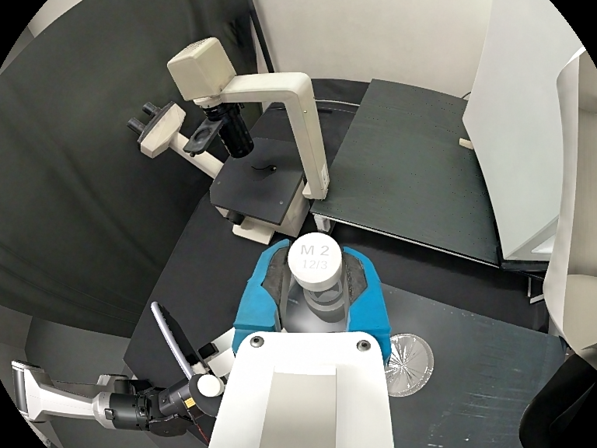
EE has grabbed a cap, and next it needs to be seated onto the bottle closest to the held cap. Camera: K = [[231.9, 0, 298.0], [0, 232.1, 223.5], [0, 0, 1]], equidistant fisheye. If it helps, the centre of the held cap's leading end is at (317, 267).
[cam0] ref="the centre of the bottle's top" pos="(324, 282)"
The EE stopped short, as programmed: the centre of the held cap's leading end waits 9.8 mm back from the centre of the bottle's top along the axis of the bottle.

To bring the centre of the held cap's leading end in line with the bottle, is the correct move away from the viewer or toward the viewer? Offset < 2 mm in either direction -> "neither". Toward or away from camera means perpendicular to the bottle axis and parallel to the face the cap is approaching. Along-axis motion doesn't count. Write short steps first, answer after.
Lower end at (317, 267), bottle at (324, 282)
Gap along the axis ≈ 9.8 mm
Pushed straight on, it lands at (318, 270)
Its miss has a component of 12.6 px away from the viewer
Scale that way ≈ 1.1 px/mm
Offset = 12.6 / 1.1 = 11.5 mm
Answer: Toward

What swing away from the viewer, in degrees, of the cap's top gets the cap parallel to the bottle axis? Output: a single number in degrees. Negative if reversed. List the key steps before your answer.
If it were straight, the cap would be seen about 18° from end-on
It's seen about 18° from end-on
Its top leans 18 - 18 = 0°
Answer: 0

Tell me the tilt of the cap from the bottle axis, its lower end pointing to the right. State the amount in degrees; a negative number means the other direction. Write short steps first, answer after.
Lower end at (317, 267)
20 mm back along its center line: (315, 259)
If it were straight, that would be at (314, 259)
The difference has a component of 0.3 px to the right
At about 1.32 px/mm, that's 0.3 / 1.32 = 0.2 mm
Its top leans asin(0.2 / 20) = 1° that way, so its lower end points to the left
Answer: -1
